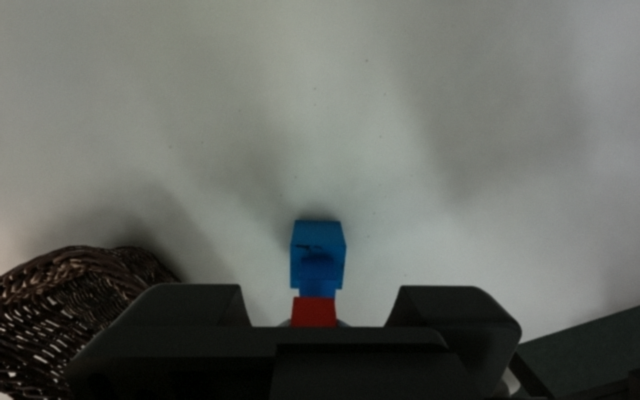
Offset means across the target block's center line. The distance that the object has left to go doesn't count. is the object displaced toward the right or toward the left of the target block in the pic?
toward the left

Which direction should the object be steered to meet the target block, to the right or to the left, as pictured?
It should be steered to the right.

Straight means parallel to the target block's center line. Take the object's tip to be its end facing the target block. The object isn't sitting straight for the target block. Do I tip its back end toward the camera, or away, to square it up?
Away
